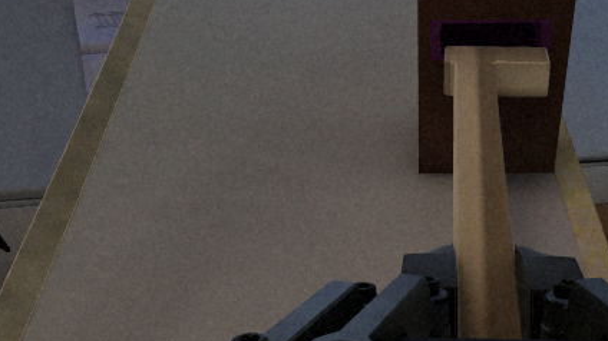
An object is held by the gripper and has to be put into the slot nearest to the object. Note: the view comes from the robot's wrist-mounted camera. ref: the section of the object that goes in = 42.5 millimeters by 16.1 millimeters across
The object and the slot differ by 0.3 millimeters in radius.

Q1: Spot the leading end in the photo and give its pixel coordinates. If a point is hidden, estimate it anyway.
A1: [494, 63]
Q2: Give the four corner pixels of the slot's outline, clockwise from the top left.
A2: [440, 23], [542, 22], [538, 56], [440, 57]
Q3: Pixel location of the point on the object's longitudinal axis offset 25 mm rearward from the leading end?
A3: [497, 89]
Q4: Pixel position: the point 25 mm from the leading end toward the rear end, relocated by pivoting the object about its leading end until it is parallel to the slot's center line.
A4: [499, 96]
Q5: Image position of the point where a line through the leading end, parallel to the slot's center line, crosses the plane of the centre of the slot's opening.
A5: [492, 46]
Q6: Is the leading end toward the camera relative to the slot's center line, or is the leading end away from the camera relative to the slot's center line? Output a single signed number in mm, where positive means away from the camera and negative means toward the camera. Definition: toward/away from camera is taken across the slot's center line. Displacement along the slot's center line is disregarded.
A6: 3.4
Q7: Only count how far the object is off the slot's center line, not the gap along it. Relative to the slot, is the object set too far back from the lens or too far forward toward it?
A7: Too far back from the lens, 3.4 mm.
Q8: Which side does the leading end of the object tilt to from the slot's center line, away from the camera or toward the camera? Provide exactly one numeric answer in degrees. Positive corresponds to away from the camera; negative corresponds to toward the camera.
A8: 7
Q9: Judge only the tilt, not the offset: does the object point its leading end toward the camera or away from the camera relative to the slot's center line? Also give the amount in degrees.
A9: 7° away
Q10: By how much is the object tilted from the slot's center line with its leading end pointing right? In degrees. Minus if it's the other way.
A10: 1
